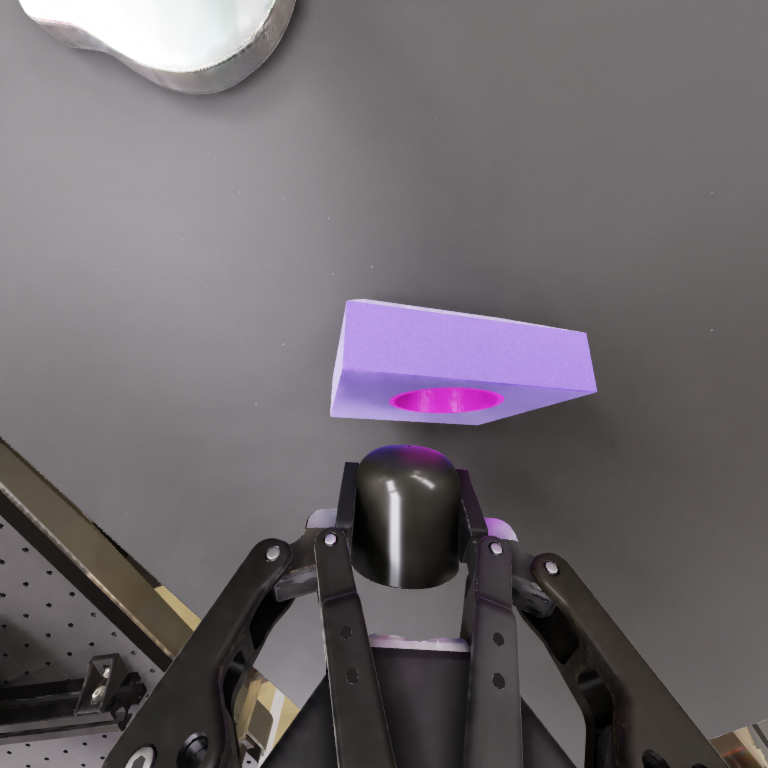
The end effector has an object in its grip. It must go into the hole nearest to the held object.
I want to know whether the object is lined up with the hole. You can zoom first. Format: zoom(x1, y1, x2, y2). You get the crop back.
zoom(190, 310, 500, 620)
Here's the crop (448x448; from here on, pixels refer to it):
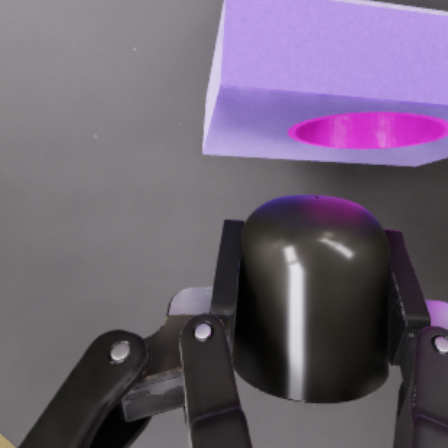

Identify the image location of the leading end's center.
[314, 196]

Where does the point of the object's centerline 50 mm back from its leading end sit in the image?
[309, 348]

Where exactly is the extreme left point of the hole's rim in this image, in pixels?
[295, 134]

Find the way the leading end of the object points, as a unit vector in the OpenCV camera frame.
[0.05, -0.99, 0.09]

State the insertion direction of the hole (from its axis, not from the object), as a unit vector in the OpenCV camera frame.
[0.02, -0.96, 0.28]

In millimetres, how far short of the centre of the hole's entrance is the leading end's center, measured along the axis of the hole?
22.4 mm

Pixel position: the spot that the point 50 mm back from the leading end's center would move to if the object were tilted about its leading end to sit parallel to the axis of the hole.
[315, 359]

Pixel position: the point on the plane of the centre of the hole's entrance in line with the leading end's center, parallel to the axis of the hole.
[314, 133]

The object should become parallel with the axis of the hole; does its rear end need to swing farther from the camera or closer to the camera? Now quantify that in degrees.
closer, 11°

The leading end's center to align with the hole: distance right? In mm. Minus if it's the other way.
18.9

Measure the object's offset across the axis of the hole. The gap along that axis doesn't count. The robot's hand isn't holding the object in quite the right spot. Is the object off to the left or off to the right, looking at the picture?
It's off to the left.

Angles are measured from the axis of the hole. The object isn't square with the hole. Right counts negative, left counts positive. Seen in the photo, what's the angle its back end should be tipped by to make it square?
-3°

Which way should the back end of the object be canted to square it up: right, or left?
It should be canted right.
